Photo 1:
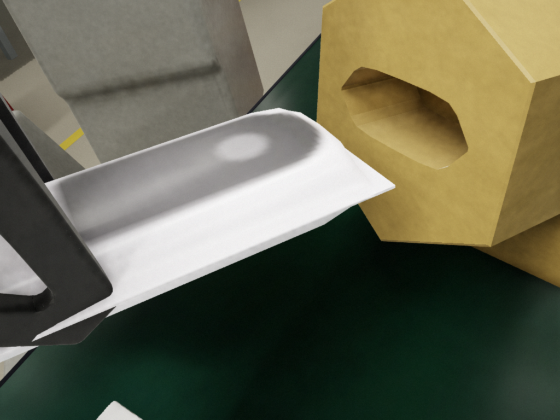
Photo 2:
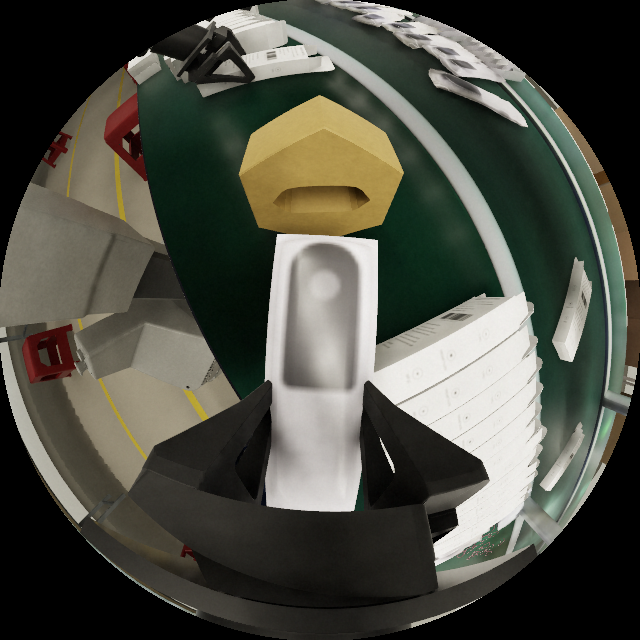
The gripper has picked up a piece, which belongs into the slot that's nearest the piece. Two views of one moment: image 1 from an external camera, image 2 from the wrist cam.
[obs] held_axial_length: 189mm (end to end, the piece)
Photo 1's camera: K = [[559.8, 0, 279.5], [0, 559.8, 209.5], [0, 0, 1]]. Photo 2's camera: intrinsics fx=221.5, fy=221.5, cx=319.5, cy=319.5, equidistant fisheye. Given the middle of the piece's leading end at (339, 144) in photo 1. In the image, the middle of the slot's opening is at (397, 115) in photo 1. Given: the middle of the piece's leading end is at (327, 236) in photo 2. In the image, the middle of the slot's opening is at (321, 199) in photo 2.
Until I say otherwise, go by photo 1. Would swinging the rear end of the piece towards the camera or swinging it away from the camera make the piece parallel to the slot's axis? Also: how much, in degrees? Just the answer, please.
Towards, 9 deg

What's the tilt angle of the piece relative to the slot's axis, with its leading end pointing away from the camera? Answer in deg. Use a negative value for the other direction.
-9

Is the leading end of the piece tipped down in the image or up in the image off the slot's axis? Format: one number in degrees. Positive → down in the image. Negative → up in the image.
-4
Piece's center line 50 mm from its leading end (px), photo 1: (178, 205)
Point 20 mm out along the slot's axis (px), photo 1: (347, 130)
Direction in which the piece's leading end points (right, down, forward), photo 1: [0.88, -0.36, 0.30]
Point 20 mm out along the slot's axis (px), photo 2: (323, 226)
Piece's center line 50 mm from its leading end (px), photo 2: (321, 330)
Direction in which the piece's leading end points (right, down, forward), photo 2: [0.06, -1.00, 0.07]
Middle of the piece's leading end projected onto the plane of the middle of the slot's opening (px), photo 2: (325, 202)
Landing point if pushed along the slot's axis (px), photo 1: (400, 126)

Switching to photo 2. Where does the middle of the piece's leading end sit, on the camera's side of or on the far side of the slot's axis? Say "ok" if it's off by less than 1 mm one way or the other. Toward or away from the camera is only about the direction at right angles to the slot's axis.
Far side

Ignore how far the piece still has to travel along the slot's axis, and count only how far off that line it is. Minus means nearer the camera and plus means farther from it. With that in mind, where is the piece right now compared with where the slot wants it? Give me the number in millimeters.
+2.9 mm

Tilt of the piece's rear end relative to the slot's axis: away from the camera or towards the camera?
Away
